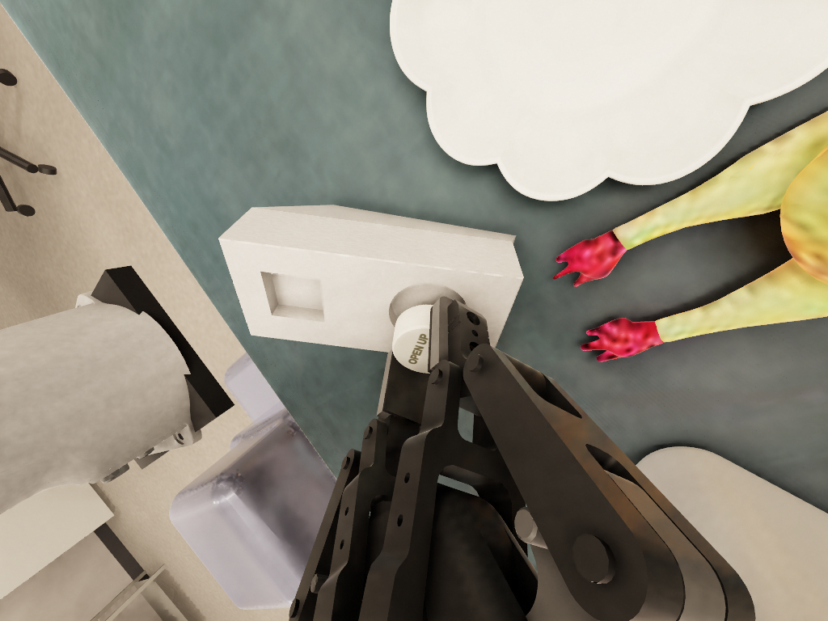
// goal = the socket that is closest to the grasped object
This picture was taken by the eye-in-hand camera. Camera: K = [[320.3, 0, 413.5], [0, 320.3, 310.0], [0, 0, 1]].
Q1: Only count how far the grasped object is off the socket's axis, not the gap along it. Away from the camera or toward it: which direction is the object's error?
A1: Away from the camera.

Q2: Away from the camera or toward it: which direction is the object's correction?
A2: Toward the camera.

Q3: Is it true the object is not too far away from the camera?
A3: No
